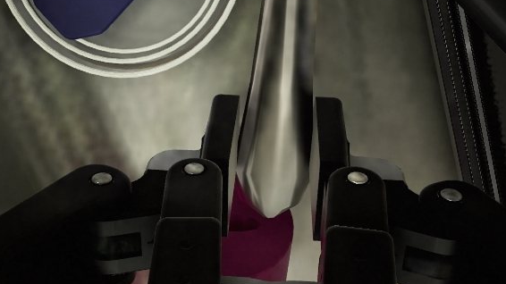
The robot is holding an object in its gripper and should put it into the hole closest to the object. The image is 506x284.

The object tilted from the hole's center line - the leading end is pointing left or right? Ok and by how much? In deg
0°
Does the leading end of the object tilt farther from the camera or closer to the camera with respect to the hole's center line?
Closer
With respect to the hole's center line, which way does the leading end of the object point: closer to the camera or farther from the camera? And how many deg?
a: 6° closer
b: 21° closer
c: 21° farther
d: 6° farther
a
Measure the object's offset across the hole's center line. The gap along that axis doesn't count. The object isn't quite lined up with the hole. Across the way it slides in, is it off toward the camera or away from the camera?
toward
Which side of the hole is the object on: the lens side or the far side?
the lens side
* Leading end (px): [268, 210]
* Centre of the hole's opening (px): [223, 221]
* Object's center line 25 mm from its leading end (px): [275, 146]
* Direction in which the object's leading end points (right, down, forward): [-0.03, 0.77, 0.63]
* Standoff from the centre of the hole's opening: 14.8 mm
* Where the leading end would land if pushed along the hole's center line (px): [265, 240]
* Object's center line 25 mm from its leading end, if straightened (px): [275, 152]
